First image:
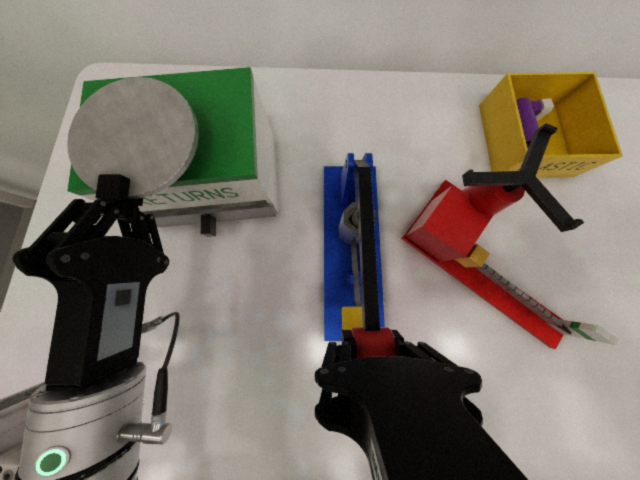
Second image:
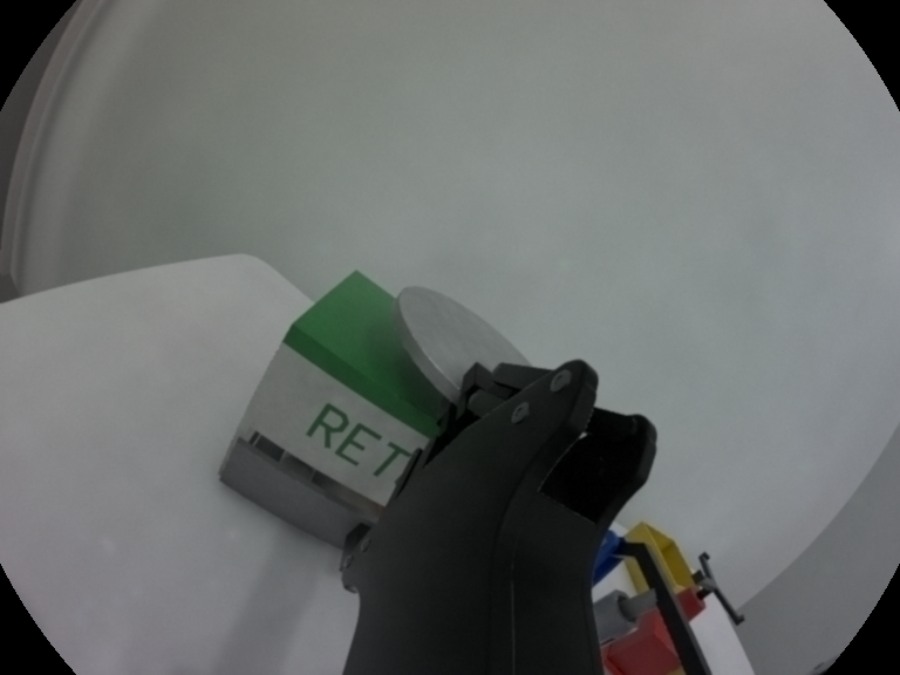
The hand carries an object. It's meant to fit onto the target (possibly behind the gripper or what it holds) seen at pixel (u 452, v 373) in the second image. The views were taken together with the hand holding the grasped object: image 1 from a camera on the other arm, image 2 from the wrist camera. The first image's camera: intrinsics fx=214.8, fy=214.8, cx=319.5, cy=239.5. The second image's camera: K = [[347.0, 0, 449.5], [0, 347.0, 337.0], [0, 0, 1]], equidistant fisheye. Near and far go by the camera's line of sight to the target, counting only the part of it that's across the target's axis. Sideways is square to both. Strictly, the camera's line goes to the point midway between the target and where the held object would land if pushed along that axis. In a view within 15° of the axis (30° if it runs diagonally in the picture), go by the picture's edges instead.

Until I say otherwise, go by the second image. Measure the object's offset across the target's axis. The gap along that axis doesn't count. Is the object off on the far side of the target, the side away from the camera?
No
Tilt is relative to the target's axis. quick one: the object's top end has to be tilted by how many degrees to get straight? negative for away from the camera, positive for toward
-4°
